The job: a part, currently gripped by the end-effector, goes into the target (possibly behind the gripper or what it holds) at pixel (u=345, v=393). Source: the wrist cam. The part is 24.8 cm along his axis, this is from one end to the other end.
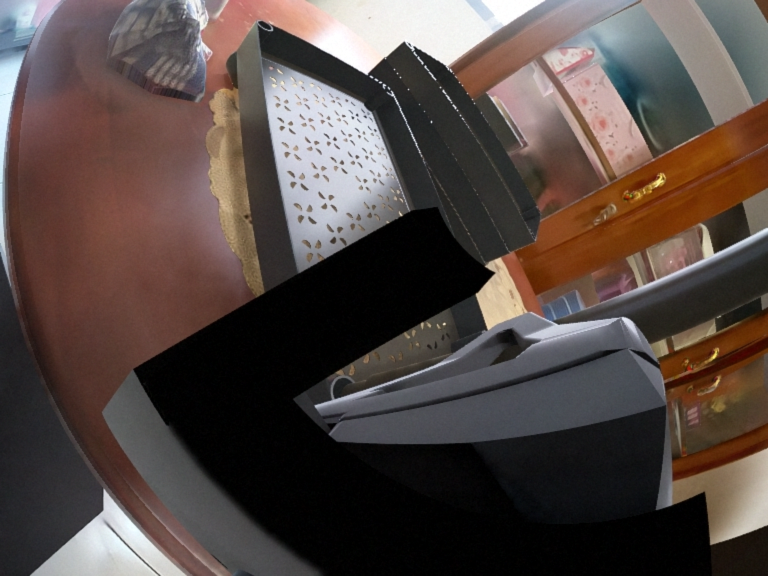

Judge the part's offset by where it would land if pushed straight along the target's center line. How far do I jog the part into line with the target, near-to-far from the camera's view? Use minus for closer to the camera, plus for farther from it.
-2.1 mm

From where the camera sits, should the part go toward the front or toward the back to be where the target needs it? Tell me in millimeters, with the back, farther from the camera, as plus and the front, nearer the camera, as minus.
-2.1 mm

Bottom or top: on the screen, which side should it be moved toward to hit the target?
top

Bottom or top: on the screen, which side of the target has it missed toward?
bottom

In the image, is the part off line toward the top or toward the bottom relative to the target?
Toward the bottom
